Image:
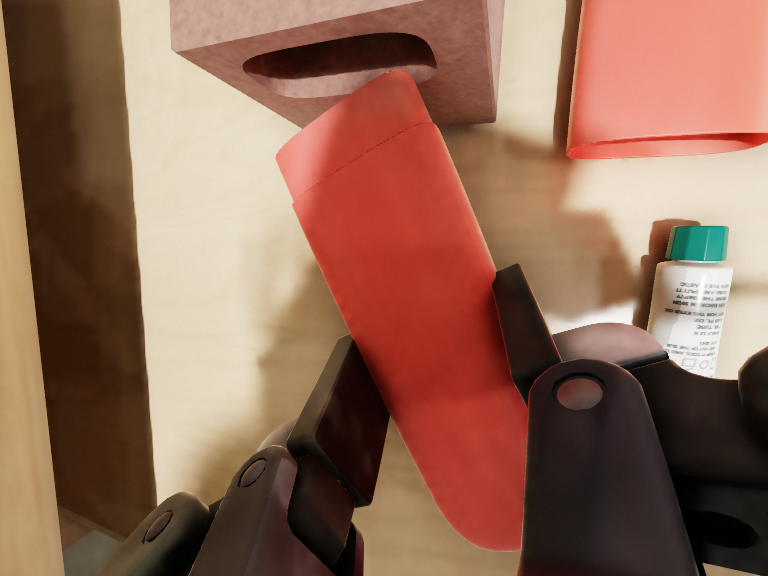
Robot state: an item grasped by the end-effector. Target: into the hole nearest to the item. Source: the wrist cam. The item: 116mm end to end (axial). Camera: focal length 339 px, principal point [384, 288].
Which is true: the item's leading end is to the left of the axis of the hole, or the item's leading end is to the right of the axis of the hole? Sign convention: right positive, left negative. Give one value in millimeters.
1
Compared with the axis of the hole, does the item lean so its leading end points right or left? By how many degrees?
24 degrees left
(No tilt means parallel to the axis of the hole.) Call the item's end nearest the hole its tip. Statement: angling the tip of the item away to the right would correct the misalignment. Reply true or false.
true
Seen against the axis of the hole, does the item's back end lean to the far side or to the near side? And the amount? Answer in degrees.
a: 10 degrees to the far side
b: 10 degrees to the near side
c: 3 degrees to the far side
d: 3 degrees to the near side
b
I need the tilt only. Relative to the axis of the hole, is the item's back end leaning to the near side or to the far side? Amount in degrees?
10 degrees to the near side
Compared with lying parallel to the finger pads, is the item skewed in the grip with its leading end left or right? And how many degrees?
0 degrees
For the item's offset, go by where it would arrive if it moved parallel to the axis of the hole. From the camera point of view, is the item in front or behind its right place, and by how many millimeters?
Behind, 7 mm
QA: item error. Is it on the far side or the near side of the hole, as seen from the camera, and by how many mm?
Far side, 7 mm
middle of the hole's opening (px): [338, 71]
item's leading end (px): [342, 122]
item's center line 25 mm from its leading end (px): [380, 211]
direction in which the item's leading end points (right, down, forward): [-0.40, -0.92, -0.01]
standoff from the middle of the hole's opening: 9 mm
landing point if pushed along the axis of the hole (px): [343, 84]
